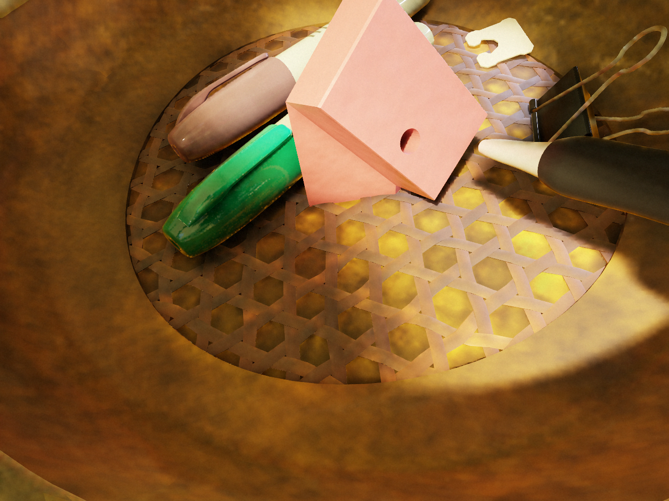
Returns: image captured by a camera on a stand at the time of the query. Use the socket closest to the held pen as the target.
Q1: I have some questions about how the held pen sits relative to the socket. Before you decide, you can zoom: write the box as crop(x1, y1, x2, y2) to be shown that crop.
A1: crop(310, 10, 630, 330)
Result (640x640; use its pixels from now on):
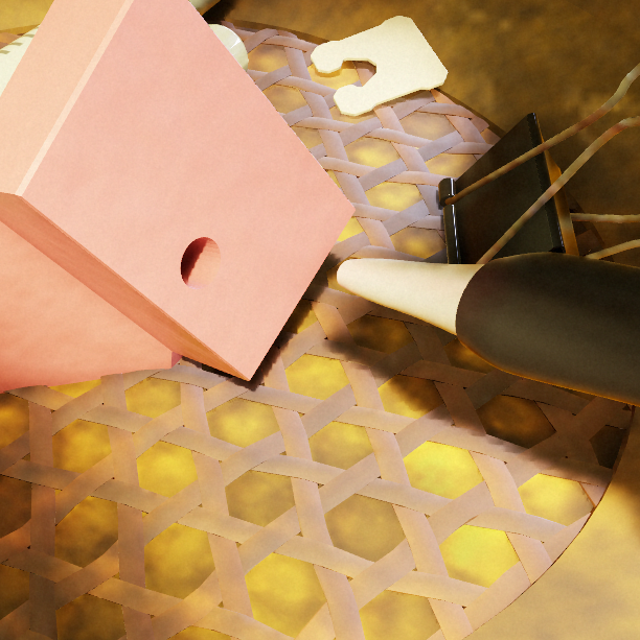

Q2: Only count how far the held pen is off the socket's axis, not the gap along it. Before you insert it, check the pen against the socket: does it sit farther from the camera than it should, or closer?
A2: Farther

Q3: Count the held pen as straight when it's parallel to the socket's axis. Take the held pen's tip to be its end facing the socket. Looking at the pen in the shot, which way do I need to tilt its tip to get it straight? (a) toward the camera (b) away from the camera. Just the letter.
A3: a

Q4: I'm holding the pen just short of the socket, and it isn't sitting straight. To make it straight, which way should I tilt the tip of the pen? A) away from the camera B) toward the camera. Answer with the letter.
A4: B

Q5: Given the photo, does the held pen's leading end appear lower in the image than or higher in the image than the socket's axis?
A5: Higher

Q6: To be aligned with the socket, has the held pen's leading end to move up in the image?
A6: No

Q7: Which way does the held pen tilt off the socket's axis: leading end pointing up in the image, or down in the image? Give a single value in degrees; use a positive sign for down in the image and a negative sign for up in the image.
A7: -1

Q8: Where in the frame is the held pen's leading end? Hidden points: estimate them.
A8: [344, 272]

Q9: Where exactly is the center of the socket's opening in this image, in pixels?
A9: [200, 263]

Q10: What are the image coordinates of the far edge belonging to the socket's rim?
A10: [219, 267]

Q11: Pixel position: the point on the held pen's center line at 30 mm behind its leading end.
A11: [630, 336]

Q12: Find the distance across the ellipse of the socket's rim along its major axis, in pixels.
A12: 53 px

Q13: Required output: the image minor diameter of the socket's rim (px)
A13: 38 px

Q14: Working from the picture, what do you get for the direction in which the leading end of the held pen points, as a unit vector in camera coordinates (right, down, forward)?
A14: [-0.46, -0.39, 0.80]

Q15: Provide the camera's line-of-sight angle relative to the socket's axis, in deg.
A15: 41°

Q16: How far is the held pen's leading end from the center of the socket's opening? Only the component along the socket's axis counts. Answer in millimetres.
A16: 19.7 mm

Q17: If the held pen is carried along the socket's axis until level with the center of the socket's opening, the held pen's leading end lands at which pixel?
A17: [227, 249]
